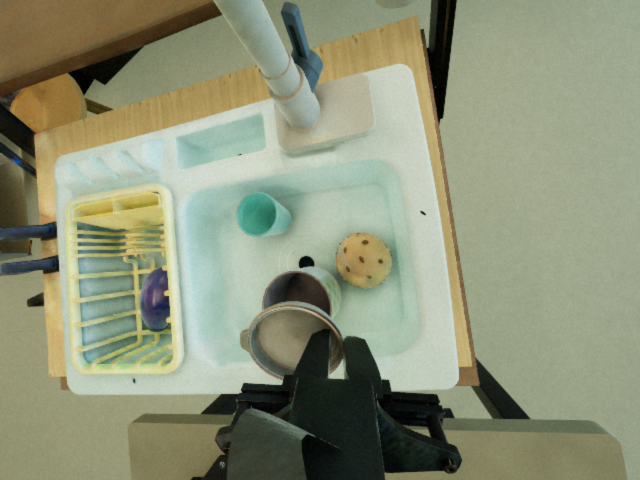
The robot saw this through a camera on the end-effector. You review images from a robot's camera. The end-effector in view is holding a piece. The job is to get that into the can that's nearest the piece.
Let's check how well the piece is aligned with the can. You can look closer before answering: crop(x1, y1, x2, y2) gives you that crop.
crop(200, 230, 400, 430)
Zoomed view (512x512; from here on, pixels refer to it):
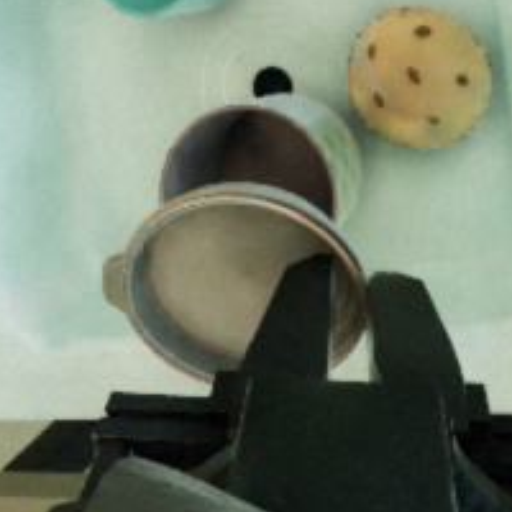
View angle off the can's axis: 22 deg
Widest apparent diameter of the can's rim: 181 px
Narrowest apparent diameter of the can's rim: 166 px

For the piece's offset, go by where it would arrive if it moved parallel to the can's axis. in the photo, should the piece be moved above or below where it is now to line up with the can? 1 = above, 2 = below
1

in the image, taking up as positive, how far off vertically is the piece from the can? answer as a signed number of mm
-10.2 mm

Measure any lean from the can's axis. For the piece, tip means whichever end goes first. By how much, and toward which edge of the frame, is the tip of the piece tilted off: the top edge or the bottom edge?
23° toward the top edge

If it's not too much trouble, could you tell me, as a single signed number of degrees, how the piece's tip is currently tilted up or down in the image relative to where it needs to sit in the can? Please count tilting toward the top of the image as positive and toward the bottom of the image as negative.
+23°
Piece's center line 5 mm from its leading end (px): (244, 287)
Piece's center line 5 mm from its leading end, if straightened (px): (242, 280)

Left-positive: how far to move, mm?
14.2 mm

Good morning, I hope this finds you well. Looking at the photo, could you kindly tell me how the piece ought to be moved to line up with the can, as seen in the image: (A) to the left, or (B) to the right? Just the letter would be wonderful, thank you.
A
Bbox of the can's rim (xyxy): [164, 110, 332, 288]
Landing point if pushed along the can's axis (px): (286, 231)
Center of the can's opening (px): (245, 198)

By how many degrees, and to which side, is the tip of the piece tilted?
7° to the left

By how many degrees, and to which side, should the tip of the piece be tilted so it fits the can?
7° to the right
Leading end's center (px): (248, 273)
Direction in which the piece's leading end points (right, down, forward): [0.08, -0.36, 0.93]
